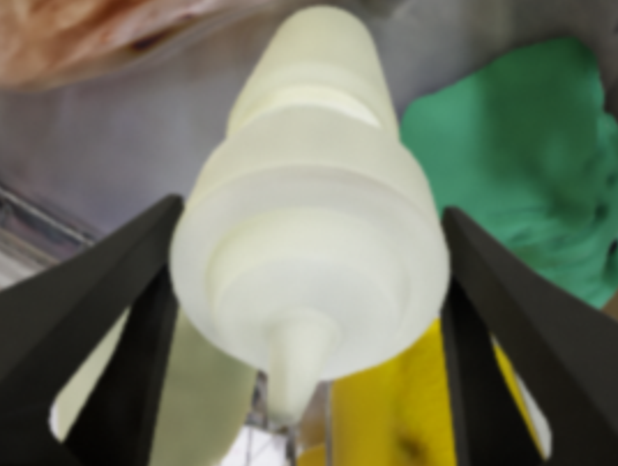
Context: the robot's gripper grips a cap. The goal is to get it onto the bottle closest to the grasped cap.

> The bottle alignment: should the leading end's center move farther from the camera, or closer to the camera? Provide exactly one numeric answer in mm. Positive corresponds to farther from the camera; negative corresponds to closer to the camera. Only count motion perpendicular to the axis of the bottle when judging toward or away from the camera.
7.5

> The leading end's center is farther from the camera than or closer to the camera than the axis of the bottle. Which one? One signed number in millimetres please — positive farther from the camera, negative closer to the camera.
-7.5

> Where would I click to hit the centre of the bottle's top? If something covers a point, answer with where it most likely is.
[307, 184]

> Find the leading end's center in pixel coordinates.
[312, 222]

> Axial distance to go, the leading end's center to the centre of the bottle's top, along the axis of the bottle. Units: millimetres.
31.7 mm

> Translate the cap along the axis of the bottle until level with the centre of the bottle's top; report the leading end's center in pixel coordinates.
[317, 161]

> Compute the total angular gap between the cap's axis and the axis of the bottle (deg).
1 degree
